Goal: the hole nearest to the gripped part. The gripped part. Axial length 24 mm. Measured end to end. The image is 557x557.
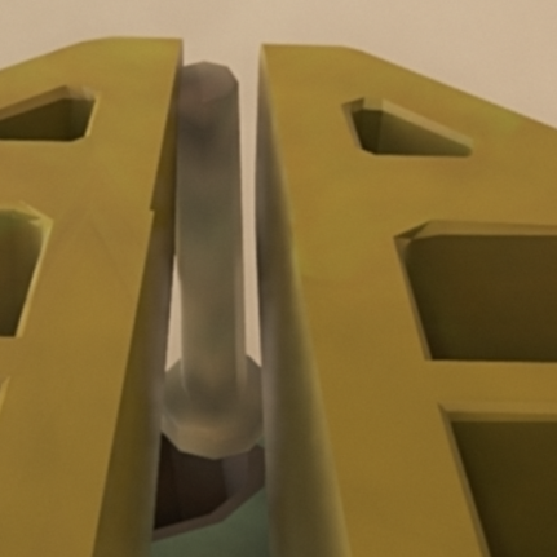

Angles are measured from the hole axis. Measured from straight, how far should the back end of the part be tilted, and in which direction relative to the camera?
18°, away from the camera
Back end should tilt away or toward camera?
away
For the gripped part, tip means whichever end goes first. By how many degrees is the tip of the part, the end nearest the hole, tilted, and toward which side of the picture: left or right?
5° to the left
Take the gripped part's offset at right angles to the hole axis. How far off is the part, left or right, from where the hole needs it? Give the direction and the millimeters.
3.7 mm right
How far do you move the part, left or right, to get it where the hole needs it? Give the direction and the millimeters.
3.7 mm left
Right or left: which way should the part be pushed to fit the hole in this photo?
It should be pushed to the left.
